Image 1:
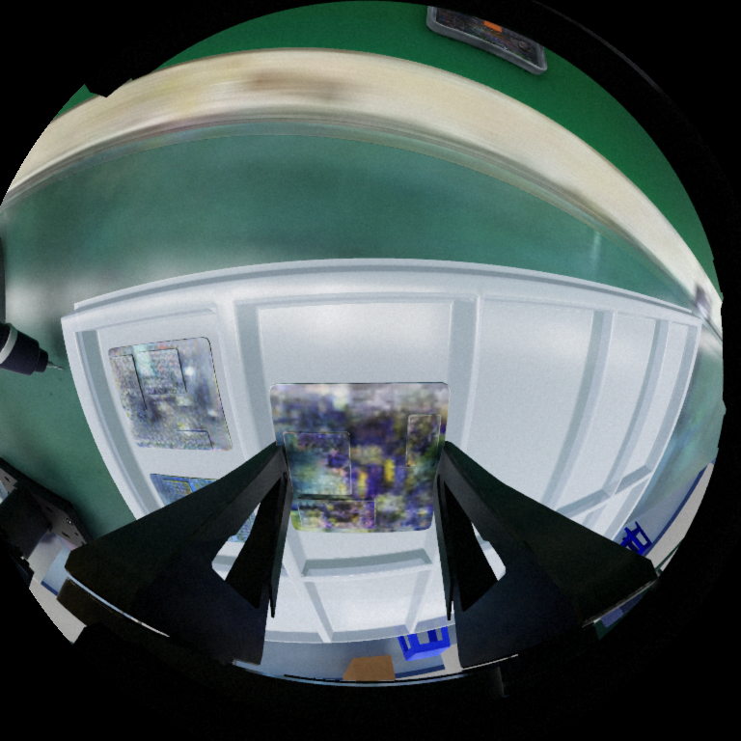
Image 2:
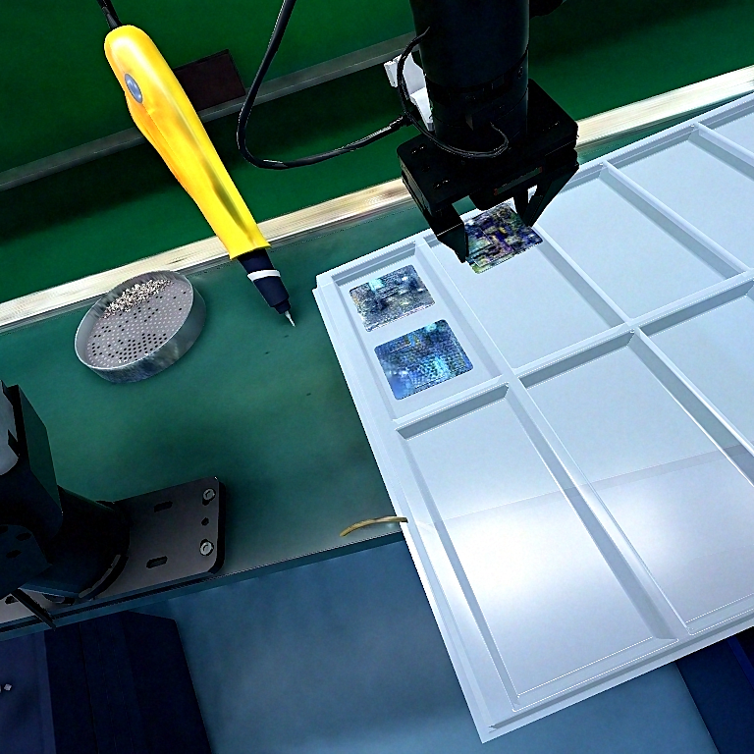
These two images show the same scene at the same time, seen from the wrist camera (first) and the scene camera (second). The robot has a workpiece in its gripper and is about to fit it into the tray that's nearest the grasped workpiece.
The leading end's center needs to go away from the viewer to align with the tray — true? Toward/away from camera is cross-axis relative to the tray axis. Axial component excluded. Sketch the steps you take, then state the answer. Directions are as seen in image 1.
Image 1: leading end at (360, 470), tray at (365, 487)
Image 2: leading end at (491, 237), tray at (511, 273)
Let g be the gap along the axis, d the offset away from image 1's camera, and s the offset to the right in image 1
s ≈ -0.7 mm
In image 1 it looks -6.1 mm out along the axis: 0.69 g + 0.73 d = -6.1
In image 2 it looks 30.7 mm out along the axis: 0.71 g - 0.58 d + 0.4 s = 30.7
Solving: g = 20.8 mm, d = -28.0 mm
Final answer: yes

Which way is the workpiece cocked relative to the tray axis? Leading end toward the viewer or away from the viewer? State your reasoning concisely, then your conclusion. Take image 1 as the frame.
If it were straight, the workpiece would be seen about 40° from end-on
It's seen about 36° from end-on
Its rear end leans 40 - 36 = 4° toward the viewer, so its leading end points away from the viewer
Final answer: away

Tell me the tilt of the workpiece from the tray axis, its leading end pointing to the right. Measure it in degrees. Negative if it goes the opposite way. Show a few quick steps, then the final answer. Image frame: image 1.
Leading end at (360, 470)
10 mm back along its center line: (360, 488)
If it were straight, that would be at (363, 489)
The difference has a component of 2.9 px to the left
At about 3.08 px/mm, that's 2.9 / 3.08 = 0.9 mm
Its rear end leans asin(0.9 / 10) = 5° that way, so its leading end points to the right
Final answer: 5

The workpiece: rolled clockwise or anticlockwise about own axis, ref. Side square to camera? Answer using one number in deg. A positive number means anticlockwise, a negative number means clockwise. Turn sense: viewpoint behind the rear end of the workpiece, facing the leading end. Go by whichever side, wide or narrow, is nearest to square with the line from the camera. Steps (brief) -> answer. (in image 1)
Across its leading end, its midline runs from (281, 468) to (440, 467)
Square to the camera, that would run from (280, 466) to (440, 469)
So it's rolled about 1° anticlockwise
Final answer: 1
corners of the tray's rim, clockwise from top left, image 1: (234, 303), (477, 296), (433, 564), (300, 577)
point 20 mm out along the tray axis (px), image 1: (370, 518)
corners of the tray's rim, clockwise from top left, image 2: (422, 237), (510, 200), (627, 321), (512, 370)
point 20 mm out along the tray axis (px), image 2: (511, 255)
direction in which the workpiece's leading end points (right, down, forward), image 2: [0.33, 0.55, 0.77]
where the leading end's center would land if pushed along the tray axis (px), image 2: (492, 255)
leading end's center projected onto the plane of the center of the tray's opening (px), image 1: (355, 439)

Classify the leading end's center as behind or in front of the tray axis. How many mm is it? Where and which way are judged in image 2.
23.2 mm behind

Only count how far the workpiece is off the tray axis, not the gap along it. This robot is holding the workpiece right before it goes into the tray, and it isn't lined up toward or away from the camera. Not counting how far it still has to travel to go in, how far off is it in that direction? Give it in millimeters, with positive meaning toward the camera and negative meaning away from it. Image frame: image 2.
-23.2 mm

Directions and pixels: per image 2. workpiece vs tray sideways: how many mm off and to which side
15.9 mm, left

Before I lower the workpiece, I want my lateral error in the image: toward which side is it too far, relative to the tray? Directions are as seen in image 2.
The left.
